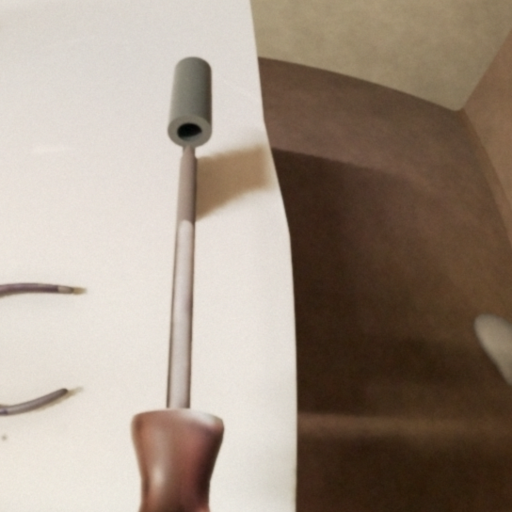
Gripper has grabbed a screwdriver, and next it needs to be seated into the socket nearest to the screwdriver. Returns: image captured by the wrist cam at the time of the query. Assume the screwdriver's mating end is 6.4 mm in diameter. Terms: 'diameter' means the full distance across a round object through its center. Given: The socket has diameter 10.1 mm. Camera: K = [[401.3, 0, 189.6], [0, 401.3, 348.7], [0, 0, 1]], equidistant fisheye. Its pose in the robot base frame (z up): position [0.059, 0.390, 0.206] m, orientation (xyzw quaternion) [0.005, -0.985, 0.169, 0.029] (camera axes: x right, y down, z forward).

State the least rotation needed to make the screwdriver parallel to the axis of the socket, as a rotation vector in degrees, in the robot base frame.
[-2, 0, 0]
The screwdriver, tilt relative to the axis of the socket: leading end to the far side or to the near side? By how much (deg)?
Far side, 2°
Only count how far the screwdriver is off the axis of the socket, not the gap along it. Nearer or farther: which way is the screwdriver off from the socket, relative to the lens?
Nearer
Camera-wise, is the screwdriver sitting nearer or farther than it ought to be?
nearer
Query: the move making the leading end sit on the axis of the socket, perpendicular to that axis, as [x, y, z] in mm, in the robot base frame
[0.1, 0.0, -3.7]
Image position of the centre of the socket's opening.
(189, 132)
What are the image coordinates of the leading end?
(189, 146)
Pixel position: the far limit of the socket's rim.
(189, 141)
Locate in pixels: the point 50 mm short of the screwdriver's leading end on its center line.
(184, 255)
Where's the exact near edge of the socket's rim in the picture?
(190, 122)
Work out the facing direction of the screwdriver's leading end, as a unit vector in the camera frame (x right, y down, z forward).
[0.03, -0.93, 0.36]
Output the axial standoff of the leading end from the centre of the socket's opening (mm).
13.2 mm
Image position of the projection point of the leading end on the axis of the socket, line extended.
(188, 153)
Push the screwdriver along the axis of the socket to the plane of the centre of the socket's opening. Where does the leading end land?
(190, 125)
